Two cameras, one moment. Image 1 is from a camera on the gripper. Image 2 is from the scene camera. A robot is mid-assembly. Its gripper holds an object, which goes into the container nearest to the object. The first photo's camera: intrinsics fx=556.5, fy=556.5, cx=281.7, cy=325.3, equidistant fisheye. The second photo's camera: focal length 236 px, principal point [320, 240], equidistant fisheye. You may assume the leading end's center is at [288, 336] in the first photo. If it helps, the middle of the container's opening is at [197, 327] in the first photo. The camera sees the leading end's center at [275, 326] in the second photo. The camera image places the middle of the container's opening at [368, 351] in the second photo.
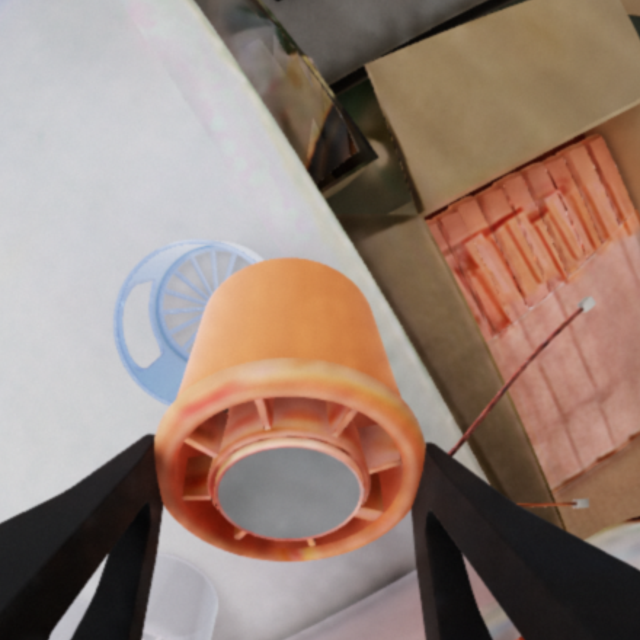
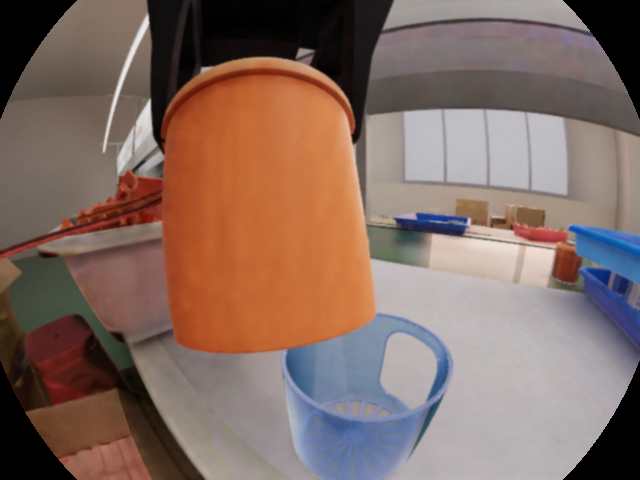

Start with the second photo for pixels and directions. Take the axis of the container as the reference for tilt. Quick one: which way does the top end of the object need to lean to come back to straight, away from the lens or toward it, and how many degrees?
Toward the lens, 21°
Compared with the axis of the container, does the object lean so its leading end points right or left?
right
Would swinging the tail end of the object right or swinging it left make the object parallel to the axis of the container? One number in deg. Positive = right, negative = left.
10
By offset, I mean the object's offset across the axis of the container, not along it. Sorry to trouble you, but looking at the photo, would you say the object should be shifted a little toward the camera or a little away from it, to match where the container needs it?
away
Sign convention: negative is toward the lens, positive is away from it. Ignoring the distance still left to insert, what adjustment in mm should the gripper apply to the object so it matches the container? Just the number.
12
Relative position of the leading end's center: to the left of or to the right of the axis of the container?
left
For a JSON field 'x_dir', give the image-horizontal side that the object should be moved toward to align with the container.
right
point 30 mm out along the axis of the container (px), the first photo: [178, 345]
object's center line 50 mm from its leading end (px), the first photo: [289, 465]
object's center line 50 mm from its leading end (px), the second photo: [258, 147]
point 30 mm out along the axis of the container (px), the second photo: [377, 264]
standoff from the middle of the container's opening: 17 mm
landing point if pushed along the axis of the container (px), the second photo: [280, 374]
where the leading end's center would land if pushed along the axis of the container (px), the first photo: [288, 326]
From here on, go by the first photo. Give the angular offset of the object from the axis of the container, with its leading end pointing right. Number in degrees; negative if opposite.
0
